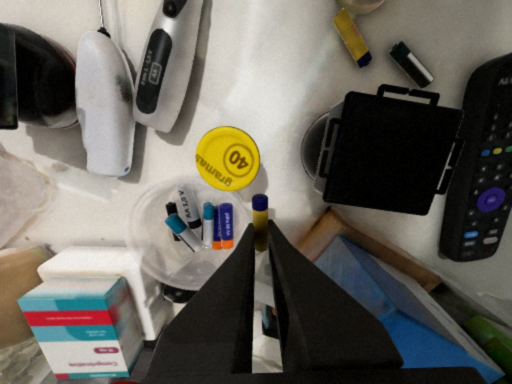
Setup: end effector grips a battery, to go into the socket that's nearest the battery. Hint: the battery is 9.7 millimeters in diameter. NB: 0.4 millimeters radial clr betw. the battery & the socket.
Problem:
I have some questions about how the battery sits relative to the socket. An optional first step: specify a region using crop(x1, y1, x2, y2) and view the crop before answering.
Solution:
crop(210, 190, 320, 300)
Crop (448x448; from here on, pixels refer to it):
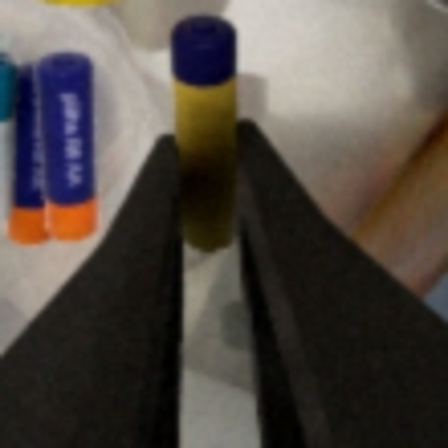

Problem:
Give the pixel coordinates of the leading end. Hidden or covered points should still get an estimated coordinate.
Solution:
(209, 232)

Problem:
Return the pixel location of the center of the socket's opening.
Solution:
(243, 325)

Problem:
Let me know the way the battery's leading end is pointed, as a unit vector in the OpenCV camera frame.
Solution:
[0.04, 0.87, 0.49]

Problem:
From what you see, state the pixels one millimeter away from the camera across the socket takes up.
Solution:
4.8

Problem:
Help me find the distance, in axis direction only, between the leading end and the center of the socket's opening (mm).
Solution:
28.1

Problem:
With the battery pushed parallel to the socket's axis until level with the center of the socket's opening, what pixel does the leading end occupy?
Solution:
(211, 327)

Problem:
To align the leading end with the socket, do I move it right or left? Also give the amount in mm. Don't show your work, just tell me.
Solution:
6.1 mm right

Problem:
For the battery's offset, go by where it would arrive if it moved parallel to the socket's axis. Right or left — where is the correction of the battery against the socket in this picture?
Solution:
Right

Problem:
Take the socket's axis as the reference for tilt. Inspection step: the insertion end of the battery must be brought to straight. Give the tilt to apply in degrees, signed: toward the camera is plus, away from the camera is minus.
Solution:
-4°

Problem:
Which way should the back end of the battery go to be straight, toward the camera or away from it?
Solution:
Toward the camera, by 4°.

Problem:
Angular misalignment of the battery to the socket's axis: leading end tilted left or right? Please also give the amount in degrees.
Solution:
0°
